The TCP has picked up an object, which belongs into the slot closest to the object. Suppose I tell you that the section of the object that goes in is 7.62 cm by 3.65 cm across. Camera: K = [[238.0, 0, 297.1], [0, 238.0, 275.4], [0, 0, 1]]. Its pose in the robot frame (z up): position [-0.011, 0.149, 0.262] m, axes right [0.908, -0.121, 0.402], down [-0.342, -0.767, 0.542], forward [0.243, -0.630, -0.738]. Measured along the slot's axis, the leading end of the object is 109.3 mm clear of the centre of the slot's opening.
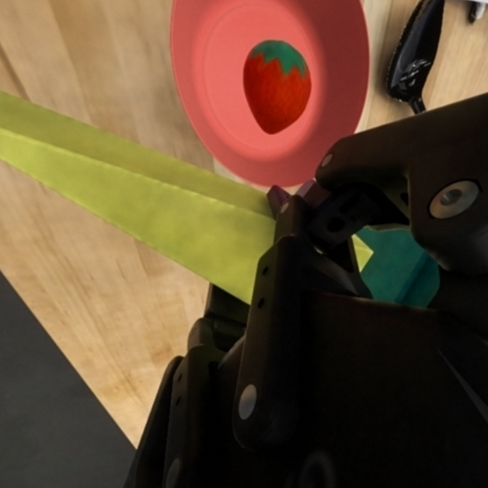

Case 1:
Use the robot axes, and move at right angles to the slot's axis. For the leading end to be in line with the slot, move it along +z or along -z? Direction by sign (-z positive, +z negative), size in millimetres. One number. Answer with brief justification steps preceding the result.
Move down in the image ≈ 0.1 mm, along [-0.40, -0.74, 0.54]
Move farther from the camera ≈ -0.3 mm, along [-0.26, -0.47, -0.84]
z: 0.1 × 0.54 + -0.3 × -0.84 = 0.3 mm
Answer: -0.3
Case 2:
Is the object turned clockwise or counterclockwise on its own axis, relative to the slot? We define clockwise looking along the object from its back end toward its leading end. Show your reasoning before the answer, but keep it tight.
Across its leading end, its midline runs from [304, 322] to [357, 235]
Matched to the slot, that would run from [306, 326] to [353, 232]
So it's rolled about 6° clockwise
Answer: Clockwise
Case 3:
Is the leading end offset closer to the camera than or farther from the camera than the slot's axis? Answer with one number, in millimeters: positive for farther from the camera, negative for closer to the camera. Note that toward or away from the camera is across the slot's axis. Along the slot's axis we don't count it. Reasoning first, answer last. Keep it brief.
Leading end at [327, 284], slot at [422, 290]
Gap along the axis ≈ 109.3 mm
Pushed straight in, it lands at [422, 289]
Its miss has a component of 0.3 px farther from the camera
Scale that way ≈ 1.06 px/mm
Offset = 0.3 / 1.06 = 0.3 mm
Answer: +0.3
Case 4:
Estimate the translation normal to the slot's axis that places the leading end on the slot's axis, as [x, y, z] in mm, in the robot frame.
[0.0, 0.0, 0.4]
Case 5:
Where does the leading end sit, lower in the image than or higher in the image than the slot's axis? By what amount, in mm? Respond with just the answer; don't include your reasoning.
0.1 mm higher
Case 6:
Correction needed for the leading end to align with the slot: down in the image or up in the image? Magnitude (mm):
0.1 mm down
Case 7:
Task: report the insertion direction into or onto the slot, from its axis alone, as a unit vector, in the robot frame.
[0.88, -0.48, 0.00]
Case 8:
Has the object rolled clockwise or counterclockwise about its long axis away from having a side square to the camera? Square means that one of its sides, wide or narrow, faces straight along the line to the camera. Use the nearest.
Clockwise
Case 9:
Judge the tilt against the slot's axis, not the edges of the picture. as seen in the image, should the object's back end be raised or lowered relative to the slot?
it should be lowered.
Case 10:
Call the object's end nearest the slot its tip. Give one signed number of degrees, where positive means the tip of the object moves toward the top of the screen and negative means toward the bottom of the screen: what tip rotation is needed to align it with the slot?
4
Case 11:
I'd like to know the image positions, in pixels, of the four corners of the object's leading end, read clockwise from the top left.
[342, 222], [374, 252], [313, 342], [296, 306]
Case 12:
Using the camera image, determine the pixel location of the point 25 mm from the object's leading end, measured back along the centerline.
[296, 279]
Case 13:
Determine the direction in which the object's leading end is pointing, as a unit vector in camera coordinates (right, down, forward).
[0.85, 0.14, 0.51]
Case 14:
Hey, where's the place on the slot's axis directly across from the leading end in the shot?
[328, 284]
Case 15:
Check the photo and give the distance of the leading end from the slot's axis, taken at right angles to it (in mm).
0.4
